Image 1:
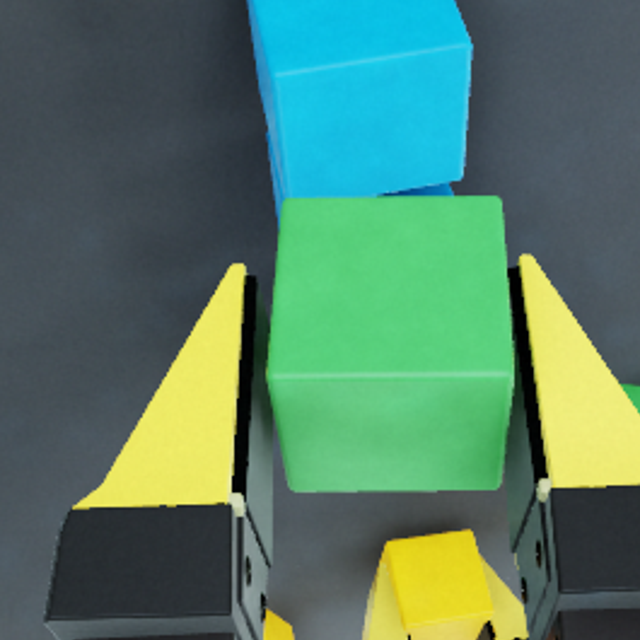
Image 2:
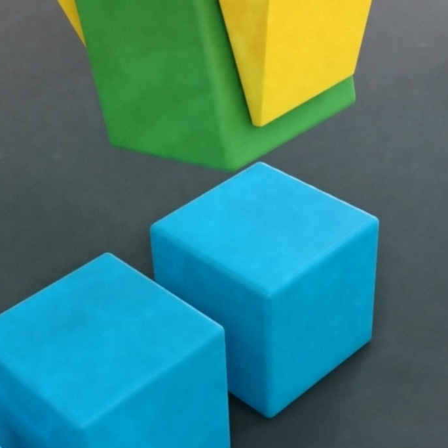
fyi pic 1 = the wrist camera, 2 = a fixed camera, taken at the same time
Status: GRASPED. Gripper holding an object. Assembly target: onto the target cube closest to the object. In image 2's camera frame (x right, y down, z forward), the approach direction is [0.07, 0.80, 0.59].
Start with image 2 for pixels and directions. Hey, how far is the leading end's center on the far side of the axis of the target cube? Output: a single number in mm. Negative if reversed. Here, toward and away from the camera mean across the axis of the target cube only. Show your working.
Image 2: leading end at (231, 126), target cube at (263, 220)
Image 1: leading end at (393, 261), target cube at (375, 134)
Let g be the gap along the axis, d the offset away from image 2's camera, and s the offset to the right in image 2
s ≈ -5.0 mm
In image 2 it looks 15.8 mm out along the axis: 0.81 g + 0.58 d + 0.01 s = 15.8
In image 1 it looks 18.5 mm out along the axis: 0.73 g - 0.57 d - 0.38 s = 18.5
Solving: g = 21.1 mm, d = -2.1 mm
Answer: -2.1
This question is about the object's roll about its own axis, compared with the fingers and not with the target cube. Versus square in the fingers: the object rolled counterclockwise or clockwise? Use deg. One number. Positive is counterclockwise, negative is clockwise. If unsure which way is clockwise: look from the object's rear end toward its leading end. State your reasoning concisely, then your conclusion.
Across its leading end, its midline runs from (166, 161) to (291, 94)
Square in the fingers, that would run from (165, 161) to (291, 94)
So it's rolled about 0°
Answer: 0
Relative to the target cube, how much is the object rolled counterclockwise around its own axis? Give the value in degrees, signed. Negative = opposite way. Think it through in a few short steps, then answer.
Across its leading end, its midline runs from (166, 161) to (291, 94)
Matched to the target cube, that would run from (165, 161) to (292, 94)
So it's rolled about 1° counterclockwise
Answer: 1
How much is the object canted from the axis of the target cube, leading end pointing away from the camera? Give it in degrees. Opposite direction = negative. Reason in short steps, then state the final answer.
If it were straight, the object would be seen about 60° from end-on
It's seen about 70° from end-on
Its rear end leans 70 - 60 = 10° away from the camera, so its leading end points toward the camera
Answer: -10
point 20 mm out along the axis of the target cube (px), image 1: (405, 232)
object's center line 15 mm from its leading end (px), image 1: (393, 346)
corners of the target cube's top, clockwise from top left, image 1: (268, 76), (475, 43), (465, 182), (286, 214)
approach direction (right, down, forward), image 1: [-0.23, -0.78, 0.58]
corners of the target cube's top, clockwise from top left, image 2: (145, 224), (259, 157), (382, 217), (267, 297)
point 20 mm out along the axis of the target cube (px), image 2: (261, 124)
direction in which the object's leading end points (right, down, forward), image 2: [0.21, 0.88, 0.42]
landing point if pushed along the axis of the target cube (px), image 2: (235, 228)
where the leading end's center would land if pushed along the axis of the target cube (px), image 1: (363, 158)
